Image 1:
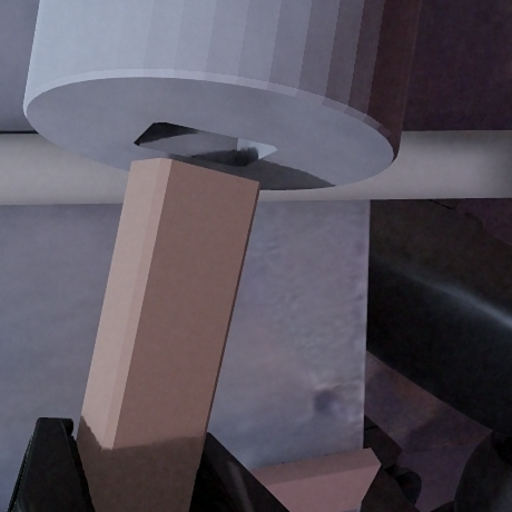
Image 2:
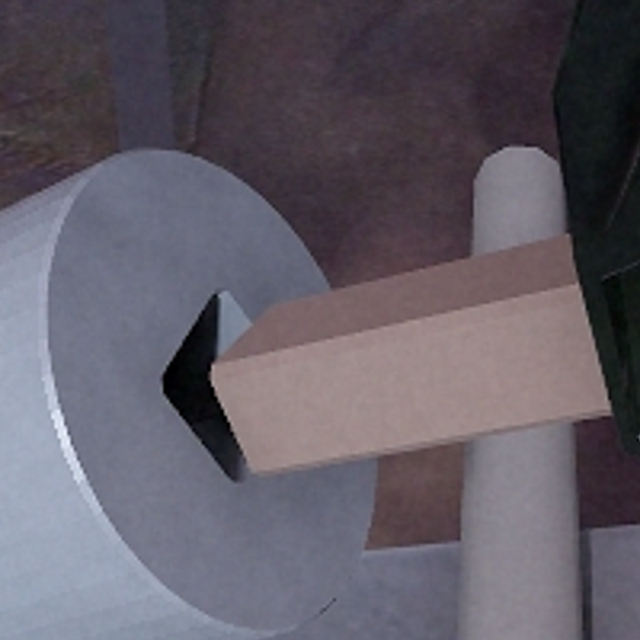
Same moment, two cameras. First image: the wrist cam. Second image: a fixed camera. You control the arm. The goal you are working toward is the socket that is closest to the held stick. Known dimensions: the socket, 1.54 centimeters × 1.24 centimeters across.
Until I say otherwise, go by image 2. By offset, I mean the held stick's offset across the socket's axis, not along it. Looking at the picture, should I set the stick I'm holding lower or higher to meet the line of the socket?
higher

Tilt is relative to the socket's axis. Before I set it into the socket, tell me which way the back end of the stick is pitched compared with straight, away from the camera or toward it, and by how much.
Away from the camera by 2°

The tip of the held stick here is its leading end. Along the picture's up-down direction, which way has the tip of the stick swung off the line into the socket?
Upward

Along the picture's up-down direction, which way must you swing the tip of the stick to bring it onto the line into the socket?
Downward

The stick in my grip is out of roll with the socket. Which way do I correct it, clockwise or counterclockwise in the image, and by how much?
Counterclockwise, by 11°.

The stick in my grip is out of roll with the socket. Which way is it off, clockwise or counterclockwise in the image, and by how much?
Clockwise, by 11°.

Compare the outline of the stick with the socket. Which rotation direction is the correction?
Counterclockwise

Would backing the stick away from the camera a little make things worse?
Yes

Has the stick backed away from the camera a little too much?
Yes

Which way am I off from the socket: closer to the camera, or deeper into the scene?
Deeper into the scene.
